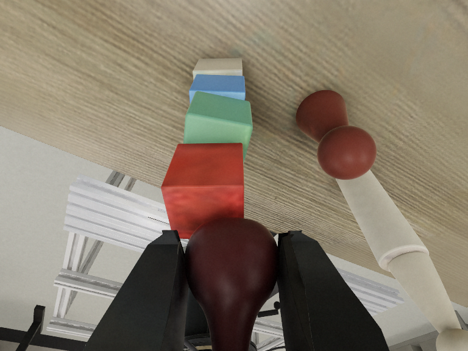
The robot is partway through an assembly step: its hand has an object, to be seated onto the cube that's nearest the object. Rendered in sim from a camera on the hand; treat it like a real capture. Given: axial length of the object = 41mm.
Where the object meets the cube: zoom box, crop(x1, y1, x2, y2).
crop(120, 111, 360, 351)
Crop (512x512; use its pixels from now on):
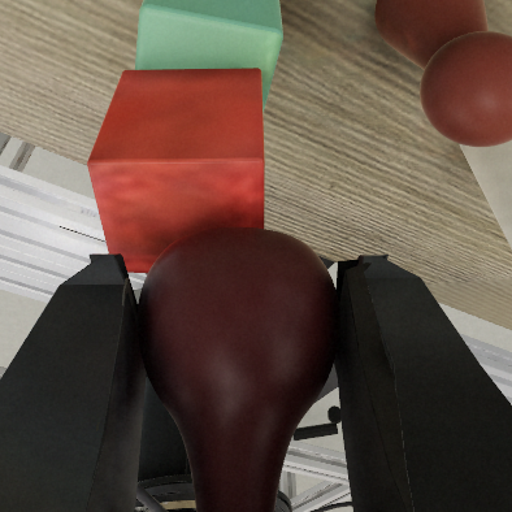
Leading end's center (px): (239, 265)
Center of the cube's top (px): (182, 225)
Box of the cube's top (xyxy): [82, 160, 270, 278]
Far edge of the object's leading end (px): (233, 298)
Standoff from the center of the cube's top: 5 mm
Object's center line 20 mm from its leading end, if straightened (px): (237, 378)

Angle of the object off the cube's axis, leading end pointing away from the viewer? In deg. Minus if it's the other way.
-12

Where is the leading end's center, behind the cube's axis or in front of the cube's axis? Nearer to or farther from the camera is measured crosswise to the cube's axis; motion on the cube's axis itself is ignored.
Behind

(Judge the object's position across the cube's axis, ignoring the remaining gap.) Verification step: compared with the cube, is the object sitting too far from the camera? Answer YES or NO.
YES
